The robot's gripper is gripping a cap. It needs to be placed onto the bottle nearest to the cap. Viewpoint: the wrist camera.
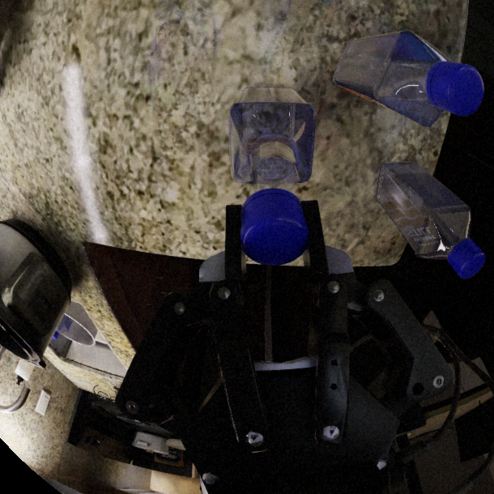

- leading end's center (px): [272, 214]
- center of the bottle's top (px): [274, 176]
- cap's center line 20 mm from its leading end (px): [275, 242]
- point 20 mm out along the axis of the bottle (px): [276, 195]
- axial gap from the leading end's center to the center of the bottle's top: 10.4 mm
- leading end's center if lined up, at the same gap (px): [275, 185]
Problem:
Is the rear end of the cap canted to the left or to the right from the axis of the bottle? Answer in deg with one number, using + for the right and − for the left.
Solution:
1
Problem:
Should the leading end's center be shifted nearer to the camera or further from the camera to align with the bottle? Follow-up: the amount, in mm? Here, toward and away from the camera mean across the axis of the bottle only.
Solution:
nearer, 15.9 mm
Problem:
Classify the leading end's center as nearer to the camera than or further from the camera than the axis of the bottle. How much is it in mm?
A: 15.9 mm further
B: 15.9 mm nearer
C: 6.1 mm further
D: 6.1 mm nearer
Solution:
A
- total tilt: 6 degrees
